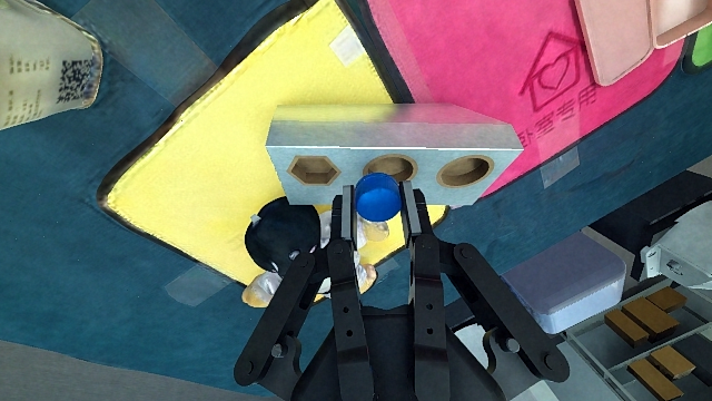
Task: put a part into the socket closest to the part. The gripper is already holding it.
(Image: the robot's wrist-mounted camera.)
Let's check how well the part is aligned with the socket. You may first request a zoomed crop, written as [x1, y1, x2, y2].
[300, 100, 440, 240]
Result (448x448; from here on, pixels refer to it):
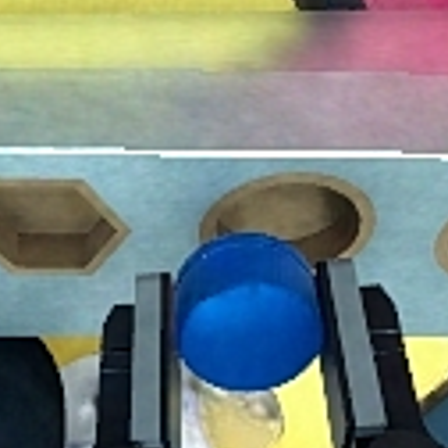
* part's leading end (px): (243, 290)
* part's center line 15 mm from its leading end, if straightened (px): (248, 352)
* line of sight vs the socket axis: 53 degrees
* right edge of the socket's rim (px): (361, 224)

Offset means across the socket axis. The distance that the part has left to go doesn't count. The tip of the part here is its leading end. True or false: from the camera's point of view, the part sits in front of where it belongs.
True

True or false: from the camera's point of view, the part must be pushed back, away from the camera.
True

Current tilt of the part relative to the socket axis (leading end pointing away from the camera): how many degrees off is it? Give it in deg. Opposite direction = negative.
+19

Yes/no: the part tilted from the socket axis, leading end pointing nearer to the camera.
no
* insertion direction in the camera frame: [-0.02, -0.86, 0.51]
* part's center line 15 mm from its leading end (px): (247, 336)
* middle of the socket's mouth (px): (286, 232)
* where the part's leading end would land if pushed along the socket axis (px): (238, 216)
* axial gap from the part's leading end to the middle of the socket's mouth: 0.0198 m
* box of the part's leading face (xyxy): [173, 230, 313, 342]
